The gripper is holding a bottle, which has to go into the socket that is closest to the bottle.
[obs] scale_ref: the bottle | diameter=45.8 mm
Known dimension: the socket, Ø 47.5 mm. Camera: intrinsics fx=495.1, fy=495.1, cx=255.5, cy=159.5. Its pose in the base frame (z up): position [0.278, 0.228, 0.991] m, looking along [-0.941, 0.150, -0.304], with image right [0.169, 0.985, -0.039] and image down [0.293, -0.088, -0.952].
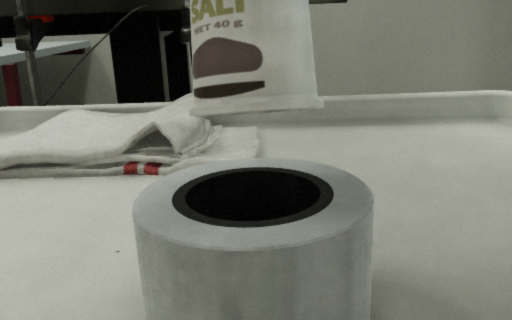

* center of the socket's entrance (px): [252, 192]
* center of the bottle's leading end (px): [256, 112]
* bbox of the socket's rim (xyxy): [185, 170, 320, 221]
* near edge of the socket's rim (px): [253, 221]
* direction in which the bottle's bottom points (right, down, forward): [0.07, 0.99, 0.08]
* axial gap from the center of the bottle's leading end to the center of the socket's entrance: 28.3 mm
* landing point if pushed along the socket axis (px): [259, 190]
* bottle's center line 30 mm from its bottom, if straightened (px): [252, 21]
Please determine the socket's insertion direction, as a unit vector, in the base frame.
[0.00, 0.00, -1.00]
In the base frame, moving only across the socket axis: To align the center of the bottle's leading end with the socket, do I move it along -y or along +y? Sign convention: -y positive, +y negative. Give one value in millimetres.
2.8
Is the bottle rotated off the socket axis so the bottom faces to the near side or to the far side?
near side
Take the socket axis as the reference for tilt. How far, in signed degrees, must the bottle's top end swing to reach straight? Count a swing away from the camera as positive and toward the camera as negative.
-13°
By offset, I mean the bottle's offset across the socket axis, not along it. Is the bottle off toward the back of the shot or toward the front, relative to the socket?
Toward the back
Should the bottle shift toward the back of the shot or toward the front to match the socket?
Toward the front
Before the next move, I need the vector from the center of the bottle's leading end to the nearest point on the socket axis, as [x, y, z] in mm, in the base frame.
[2.0, -2.8, 0.0]
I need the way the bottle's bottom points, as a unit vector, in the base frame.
[0.23, -0.01, -0.97]
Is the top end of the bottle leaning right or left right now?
Left
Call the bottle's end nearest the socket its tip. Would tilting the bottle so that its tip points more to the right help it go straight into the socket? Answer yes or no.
no
